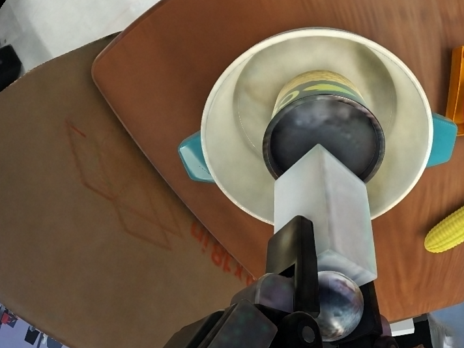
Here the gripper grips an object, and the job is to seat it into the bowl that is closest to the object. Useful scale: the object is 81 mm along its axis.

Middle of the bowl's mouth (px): (318, 154)
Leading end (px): (320, 182)
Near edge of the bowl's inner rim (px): (308, 35)
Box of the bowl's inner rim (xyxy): [205, 35, 429, 230]
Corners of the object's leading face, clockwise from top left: (273, 181), (318, 141), (366, 183), (322, 214)
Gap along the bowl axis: 6.9 mm
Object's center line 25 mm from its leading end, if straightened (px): (322, 217)
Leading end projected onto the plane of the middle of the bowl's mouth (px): (320, 174)
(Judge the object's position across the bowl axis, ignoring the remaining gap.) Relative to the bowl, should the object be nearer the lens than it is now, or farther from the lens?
Nearer
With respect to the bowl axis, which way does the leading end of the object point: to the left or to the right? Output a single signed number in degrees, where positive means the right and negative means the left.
0
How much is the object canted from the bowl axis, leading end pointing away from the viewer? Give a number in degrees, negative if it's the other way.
-1
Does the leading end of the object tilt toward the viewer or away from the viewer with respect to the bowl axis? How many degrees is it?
1° toward
